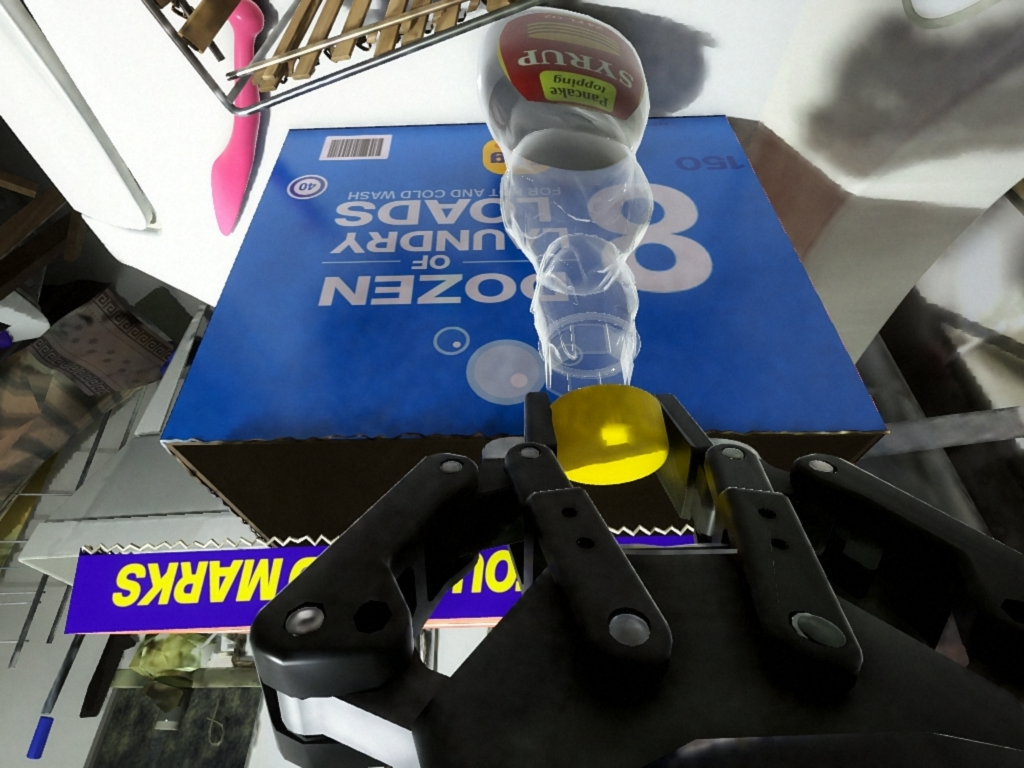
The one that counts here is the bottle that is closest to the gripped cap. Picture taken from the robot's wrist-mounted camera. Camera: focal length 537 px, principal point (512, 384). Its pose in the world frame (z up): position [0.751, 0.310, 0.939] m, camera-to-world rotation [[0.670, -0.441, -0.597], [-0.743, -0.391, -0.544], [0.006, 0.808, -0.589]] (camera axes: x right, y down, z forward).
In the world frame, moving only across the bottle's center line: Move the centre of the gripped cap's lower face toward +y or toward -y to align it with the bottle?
-y
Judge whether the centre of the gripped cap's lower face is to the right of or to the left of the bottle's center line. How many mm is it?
2.8 mm right
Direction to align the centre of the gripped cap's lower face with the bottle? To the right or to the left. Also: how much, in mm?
2.8 mm left
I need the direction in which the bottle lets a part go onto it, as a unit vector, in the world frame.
[0.00, 0.00, -1.00]
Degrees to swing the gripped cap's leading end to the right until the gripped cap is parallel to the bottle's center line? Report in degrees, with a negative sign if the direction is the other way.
0.6
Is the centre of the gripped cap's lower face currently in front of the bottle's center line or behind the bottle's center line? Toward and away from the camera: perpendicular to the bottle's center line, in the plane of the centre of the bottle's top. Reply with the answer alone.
in front
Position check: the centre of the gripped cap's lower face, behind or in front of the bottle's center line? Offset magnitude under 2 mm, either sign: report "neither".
in front
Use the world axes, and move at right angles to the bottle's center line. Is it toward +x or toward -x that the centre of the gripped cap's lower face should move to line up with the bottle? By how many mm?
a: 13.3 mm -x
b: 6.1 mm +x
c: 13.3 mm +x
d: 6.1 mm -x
d
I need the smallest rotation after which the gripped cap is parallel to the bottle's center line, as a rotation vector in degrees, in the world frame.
[-1, 0, 0]
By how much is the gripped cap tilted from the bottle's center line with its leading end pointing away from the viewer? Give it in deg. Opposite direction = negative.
-0.5
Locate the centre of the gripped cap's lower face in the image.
(602, 415)
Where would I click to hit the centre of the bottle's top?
(589, 378)
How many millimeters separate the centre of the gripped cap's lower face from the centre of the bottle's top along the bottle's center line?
19.5 mm
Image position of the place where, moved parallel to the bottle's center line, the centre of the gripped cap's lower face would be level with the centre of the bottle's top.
(596, 365)
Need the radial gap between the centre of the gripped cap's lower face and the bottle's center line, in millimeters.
7.1
